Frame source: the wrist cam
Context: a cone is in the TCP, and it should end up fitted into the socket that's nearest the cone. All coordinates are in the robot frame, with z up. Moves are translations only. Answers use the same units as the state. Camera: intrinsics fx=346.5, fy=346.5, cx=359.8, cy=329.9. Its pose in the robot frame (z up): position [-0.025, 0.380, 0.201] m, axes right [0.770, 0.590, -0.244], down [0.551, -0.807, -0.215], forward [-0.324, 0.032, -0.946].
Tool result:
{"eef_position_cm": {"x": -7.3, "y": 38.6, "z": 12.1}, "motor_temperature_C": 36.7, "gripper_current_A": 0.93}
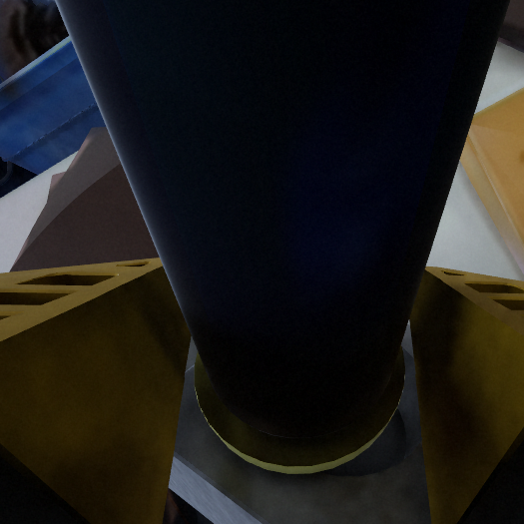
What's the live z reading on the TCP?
12.1 cm

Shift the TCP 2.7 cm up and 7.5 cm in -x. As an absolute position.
{"x": -14.8, "y": 38.6, "z": 14.8}

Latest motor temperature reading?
36.7 C
